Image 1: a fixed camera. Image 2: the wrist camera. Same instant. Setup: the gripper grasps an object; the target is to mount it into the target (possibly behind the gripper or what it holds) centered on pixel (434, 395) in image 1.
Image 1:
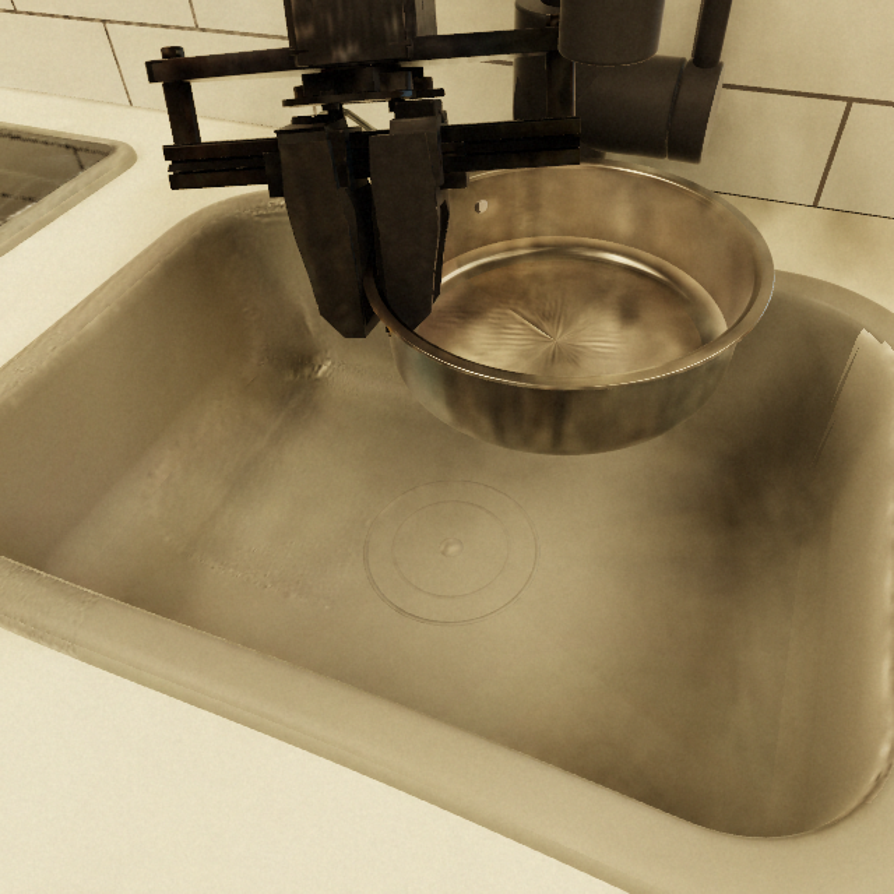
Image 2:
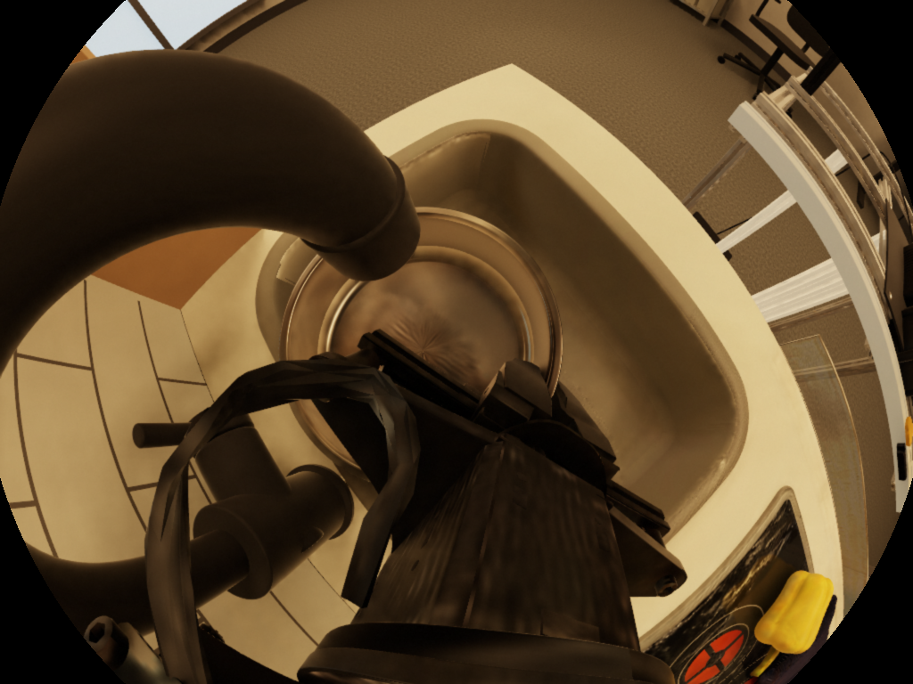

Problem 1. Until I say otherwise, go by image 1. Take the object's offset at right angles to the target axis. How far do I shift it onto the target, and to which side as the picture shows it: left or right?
32.2 mm to the left
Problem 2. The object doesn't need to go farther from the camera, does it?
No, it doesn't.
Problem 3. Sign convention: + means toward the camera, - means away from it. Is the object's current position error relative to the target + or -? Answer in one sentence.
The error is -.
